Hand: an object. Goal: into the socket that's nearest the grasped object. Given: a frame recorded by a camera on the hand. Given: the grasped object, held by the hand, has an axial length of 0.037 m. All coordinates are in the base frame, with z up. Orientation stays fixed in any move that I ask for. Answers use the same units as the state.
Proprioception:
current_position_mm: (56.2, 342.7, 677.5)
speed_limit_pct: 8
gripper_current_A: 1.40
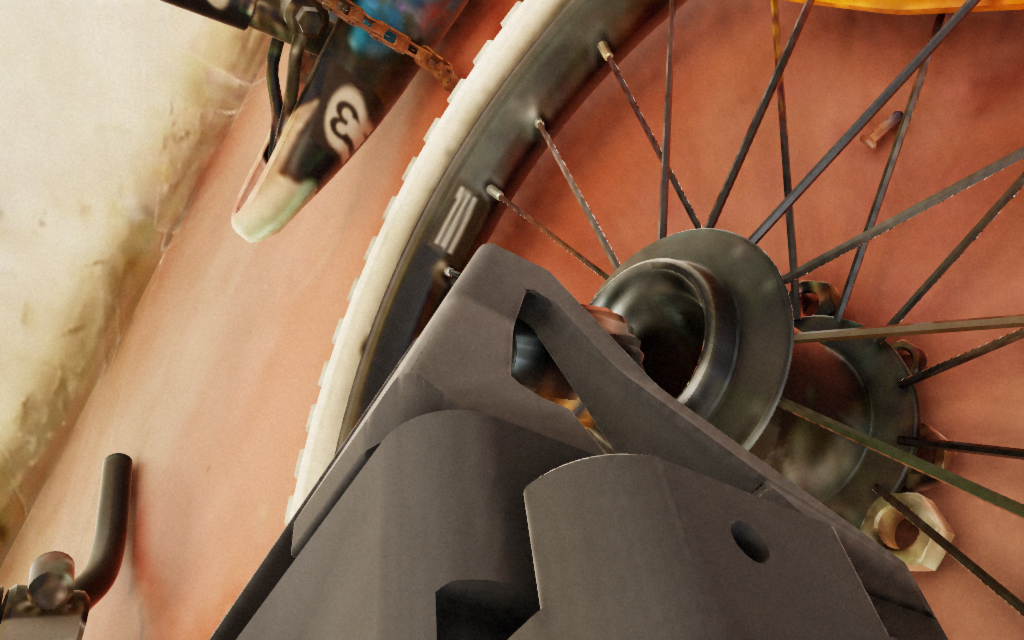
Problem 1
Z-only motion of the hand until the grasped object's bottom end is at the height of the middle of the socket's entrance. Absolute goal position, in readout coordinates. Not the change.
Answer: (56.2, 342.7, 673.4)
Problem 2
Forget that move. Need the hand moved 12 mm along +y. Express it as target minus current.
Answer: (0.0, 12.0, 0.0)
